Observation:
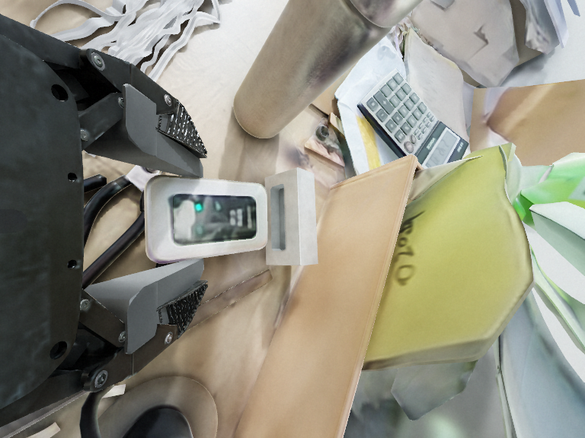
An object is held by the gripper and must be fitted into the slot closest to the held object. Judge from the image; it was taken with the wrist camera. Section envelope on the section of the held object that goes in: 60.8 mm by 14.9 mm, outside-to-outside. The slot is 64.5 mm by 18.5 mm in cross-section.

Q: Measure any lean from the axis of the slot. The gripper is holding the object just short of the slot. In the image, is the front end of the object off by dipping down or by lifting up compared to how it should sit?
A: up

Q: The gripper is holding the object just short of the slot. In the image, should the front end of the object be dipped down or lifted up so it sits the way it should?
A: down

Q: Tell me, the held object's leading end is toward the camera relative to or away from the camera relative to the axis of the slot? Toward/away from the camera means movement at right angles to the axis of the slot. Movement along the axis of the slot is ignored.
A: away

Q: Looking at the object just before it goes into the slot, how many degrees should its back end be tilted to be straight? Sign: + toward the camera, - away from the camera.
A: +7.7°

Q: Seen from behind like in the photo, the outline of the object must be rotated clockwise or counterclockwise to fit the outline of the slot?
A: counterclockwise

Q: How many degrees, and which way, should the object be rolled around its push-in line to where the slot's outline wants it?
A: 6.6° counterclockwise.

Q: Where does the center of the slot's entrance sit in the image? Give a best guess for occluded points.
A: (277, 217)

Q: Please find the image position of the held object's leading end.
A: (264, 216)

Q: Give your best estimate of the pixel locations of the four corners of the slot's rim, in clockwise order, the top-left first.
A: (270, 187), (283, 183), (285, 250), (271, 251)

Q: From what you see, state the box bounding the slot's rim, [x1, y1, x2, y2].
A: [270, 183, 285, 251]

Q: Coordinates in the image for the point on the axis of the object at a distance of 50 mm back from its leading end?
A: (213, 217)

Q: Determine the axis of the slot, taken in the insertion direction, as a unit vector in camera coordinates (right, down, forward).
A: [0.65, 0.08, 0.76]

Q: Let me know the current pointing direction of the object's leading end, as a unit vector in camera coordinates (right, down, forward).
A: [0.75, -0.03, 0.66]

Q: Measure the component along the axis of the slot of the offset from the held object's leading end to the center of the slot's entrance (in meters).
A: 0.0105 m

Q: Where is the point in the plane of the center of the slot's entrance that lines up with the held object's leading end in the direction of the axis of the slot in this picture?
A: (272, 217)

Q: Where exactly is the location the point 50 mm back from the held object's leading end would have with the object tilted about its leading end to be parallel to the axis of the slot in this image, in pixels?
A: (217, 210)
